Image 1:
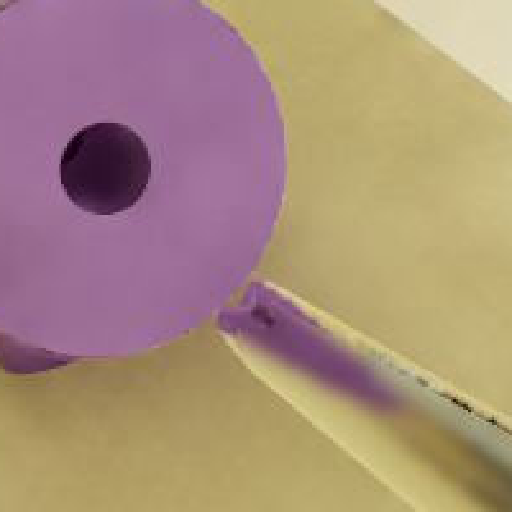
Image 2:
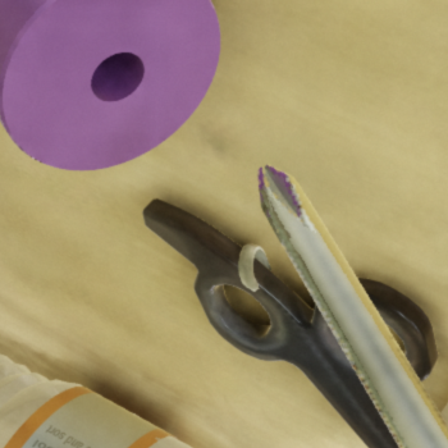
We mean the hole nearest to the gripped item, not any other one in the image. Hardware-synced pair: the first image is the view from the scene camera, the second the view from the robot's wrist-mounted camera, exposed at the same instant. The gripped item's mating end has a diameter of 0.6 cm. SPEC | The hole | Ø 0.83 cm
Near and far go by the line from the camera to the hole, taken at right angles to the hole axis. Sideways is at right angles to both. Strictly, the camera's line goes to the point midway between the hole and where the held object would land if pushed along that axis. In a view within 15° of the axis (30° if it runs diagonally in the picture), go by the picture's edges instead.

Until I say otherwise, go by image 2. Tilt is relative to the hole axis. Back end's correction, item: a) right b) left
a
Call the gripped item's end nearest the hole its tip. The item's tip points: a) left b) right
b
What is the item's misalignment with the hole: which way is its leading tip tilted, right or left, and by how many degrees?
Right, 8 degrees
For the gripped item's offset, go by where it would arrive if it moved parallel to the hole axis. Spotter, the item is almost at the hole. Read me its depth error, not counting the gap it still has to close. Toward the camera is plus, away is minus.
-4.2 mm
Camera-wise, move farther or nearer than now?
Nearer
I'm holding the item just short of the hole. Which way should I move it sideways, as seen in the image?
Left.
